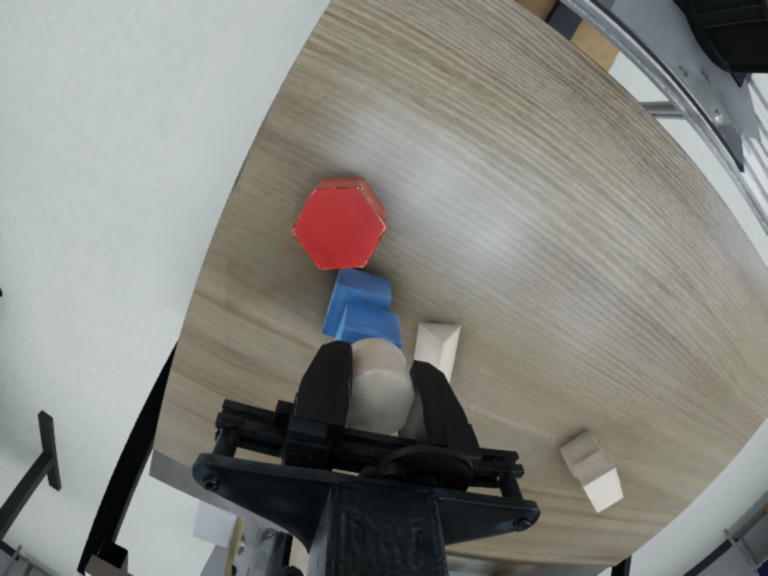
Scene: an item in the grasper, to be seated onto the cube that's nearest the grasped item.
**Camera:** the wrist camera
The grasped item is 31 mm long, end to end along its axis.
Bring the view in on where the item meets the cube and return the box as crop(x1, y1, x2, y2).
crop(310, 290, 460, 440)
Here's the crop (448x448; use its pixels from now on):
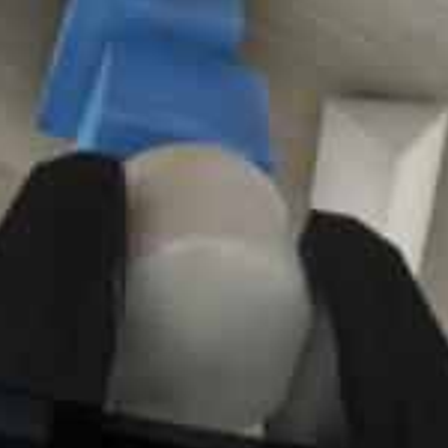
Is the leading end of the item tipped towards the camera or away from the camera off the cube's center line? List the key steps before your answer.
Leading end at (187, 232)
30 mm back along its center line: (199, 343)
If it were straight, that would be at (187, 368)
The difference has a component of 23.4 px towards the camera
At about 6.19 px/mm, that's 23.4 / 6.19 = 3.8 mm
Its back end leans asin(3.8 / 30) = 7° that way, so its leading end points away from the camera
Answer: Away
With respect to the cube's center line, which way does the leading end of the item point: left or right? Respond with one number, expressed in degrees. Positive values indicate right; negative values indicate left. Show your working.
Leading end at (187, 232)
30 mm back along its center line: (199, 343)
If it were straight, that would be at (187, 368)
The difference has a component of 11.2 px right
At about 8.22 px/mm, that's 11.2 / 8.22 = 1.4 mm
Its back end leans asin(1.4 / 30) = 3° that way, so its leading end points left
Answer: -3
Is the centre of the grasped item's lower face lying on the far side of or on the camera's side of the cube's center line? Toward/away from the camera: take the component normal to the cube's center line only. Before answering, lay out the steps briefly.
Leading end at (187, 232), cube at (160, 214)
Gap along the axis ≈ 8.2 mm
Pushed straight on, it lands at (187, 202)
Its miss has a component of 12.2 px towards the camera
Scale that way ≈ 5.54 px/mm
Offset = 12.2 / 5.54 = 2.2 mm
Answer: Camera's side
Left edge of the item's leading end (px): (86, 232)
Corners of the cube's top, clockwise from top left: (101, 109), (278, 161), (215, 307), (49, 262)
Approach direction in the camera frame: [-0.03, -0.38, 0.93]
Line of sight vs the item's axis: 27 degrees
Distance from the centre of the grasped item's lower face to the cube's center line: 4.5 mm
